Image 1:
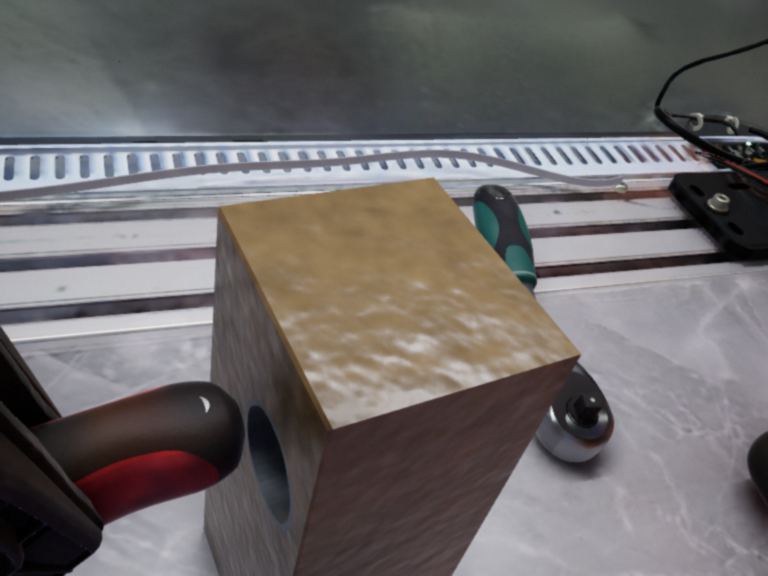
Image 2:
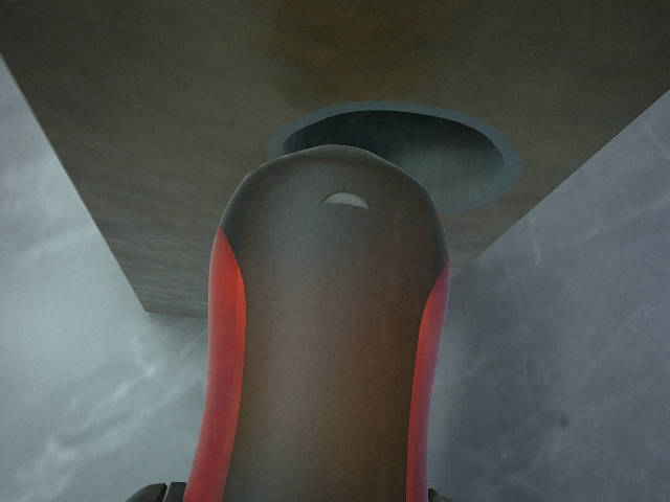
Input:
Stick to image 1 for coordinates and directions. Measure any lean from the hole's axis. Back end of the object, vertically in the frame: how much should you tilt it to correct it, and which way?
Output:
3°, up

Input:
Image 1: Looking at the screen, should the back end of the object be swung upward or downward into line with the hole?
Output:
upward

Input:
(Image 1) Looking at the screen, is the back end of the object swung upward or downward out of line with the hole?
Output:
downward

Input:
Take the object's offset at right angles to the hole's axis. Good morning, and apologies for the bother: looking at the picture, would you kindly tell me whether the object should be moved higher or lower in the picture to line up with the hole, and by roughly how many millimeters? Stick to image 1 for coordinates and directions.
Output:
Lower, by 9.5 mm

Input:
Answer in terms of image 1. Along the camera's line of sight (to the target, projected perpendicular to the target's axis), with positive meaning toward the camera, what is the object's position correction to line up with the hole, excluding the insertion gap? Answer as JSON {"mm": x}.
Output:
{"mm": -4.0}

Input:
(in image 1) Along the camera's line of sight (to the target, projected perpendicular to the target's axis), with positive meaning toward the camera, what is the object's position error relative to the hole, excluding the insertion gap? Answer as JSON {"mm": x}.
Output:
{"mm": 4.0}

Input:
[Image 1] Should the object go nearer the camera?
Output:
No

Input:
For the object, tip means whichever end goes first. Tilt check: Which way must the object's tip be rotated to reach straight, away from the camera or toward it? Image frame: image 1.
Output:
The tip must be rotated 5° away from the camera.

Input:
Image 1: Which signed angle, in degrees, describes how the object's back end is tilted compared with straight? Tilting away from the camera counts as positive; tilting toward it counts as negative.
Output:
+5°
